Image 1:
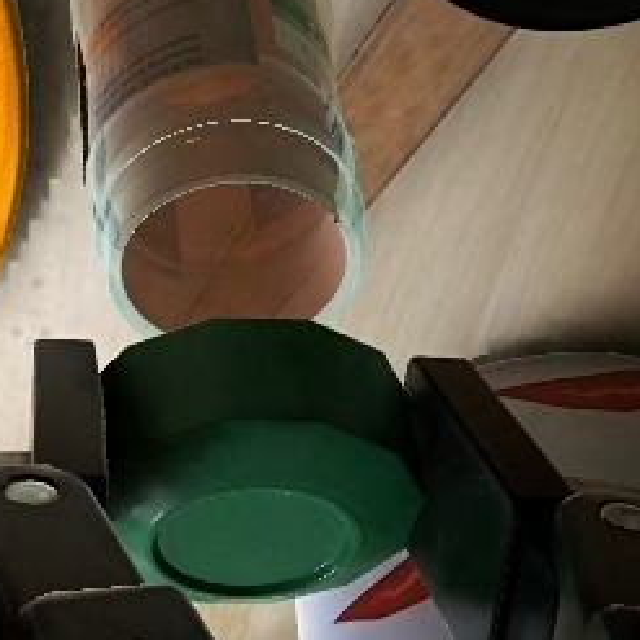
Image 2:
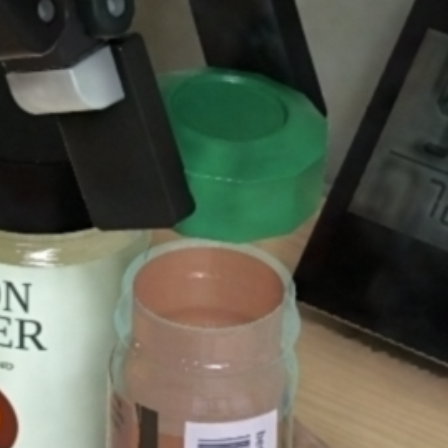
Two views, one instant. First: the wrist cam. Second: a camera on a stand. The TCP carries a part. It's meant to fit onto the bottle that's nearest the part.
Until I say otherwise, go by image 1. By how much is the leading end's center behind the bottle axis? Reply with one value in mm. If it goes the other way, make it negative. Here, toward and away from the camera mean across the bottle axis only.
1.6
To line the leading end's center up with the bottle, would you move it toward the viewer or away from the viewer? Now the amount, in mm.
1.6 mm toward
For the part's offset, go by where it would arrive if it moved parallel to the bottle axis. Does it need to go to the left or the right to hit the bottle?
right
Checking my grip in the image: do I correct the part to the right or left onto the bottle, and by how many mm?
Right, 1.7 mm
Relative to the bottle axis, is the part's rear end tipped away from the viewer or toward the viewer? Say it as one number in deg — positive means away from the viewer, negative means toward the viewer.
5
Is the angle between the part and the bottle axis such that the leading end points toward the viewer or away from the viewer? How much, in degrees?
5° toward
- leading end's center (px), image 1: (238, 422)
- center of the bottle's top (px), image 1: (233, 272)
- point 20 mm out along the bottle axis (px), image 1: (247, 380)
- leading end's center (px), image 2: (218, 182)
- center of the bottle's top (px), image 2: (208, 283)
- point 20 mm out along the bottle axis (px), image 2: (212, 199)
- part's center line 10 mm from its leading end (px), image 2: (224, 139)
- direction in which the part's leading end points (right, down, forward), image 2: [-0.11, 0.82, 0.56]
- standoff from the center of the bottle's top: 25.2 mm
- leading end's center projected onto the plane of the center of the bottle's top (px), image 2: (213, 290)
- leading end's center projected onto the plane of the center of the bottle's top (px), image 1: (222, 283)
